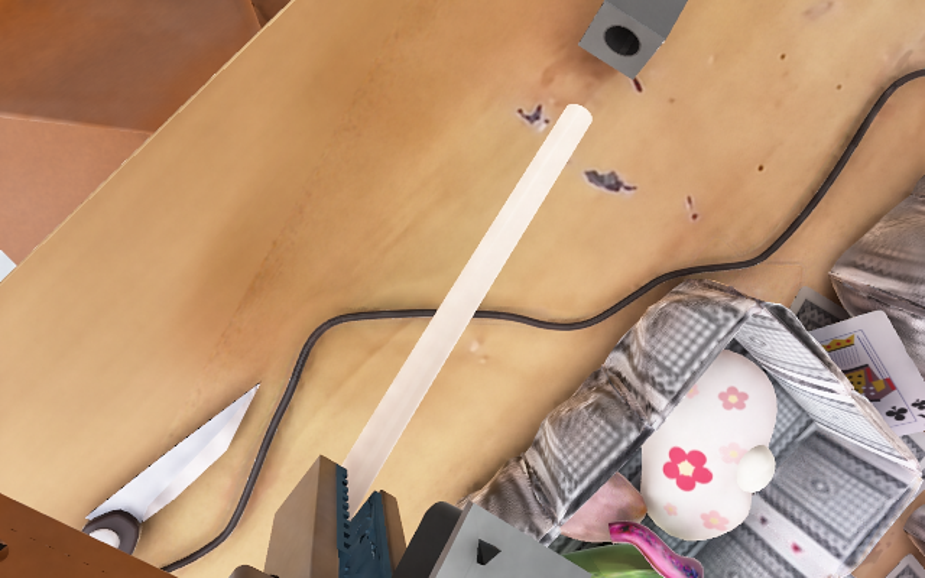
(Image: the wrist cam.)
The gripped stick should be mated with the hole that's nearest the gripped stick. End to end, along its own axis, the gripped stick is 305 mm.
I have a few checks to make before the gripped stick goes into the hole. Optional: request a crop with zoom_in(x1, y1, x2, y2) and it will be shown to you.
zoom_in(460, 10, 700, 250)
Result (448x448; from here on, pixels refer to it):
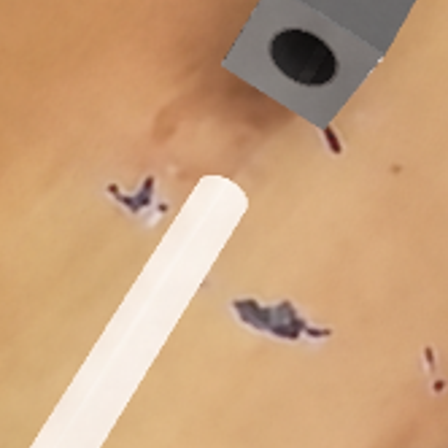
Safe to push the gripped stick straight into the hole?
Yes. It's lined up and straight, so push it straight in.
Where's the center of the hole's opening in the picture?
(303, 58)
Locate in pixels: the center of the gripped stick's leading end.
(222, 194)
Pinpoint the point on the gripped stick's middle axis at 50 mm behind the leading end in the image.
(104, 397)
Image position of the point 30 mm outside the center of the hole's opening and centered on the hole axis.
(239, 166)
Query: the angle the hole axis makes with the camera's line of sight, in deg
49 degrees
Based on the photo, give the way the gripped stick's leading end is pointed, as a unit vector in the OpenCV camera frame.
[0.49, -0.83, 0.28]
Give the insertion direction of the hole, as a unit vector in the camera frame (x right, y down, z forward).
[0.49, -0.82, 0.28]
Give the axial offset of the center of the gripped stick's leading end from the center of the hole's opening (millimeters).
37 mm
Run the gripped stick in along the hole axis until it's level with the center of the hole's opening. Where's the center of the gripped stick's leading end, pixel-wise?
(302, 58)
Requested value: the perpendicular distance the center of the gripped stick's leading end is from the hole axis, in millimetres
0 mm
